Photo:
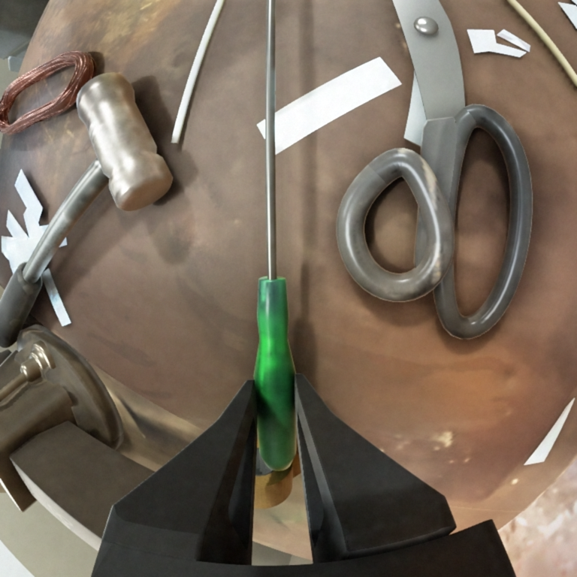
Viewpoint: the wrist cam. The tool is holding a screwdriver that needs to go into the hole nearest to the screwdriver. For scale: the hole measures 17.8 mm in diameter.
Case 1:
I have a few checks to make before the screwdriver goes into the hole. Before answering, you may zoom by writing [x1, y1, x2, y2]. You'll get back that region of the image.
[200, 360, 340, 500]
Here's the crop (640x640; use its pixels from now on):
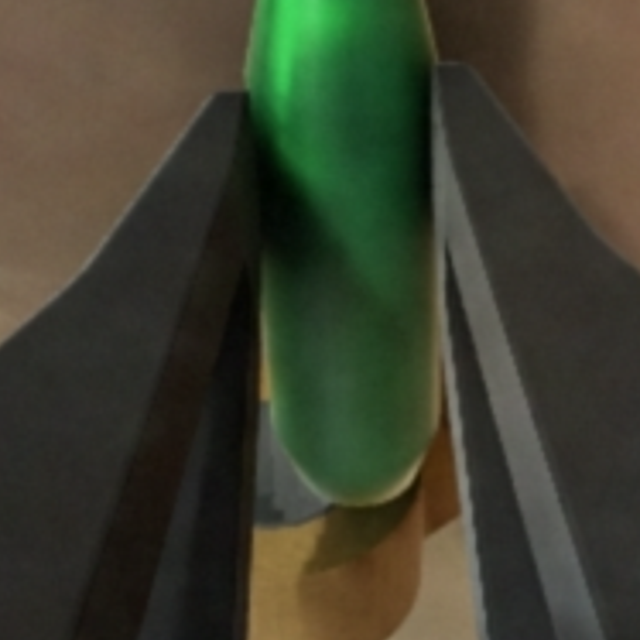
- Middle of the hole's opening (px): (269, 462)
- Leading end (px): (358, 468)
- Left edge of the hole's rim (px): (186, 462)
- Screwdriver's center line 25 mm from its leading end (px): (351, 303)
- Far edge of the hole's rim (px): (268, 405)
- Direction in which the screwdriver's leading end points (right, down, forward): [0.01, 0.97, 0.26]
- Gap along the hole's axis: 0.13 cm
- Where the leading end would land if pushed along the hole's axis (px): (358, 475)
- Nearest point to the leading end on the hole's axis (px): (268, 455)
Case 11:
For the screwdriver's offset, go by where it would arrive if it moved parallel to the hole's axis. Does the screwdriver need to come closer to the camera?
No.
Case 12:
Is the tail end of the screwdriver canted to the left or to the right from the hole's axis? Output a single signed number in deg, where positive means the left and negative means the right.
1
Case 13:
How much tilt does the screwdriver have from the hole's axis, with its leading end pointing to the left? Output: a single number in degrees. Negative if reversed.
-1
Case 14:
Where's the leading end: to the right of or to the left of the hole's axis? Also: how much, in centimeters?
0.94 cm right
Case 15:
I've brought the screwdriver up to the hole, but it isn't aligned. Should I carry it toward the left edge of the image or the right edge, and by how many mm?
The left edge, 9.4 mm
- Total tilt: 1 deg
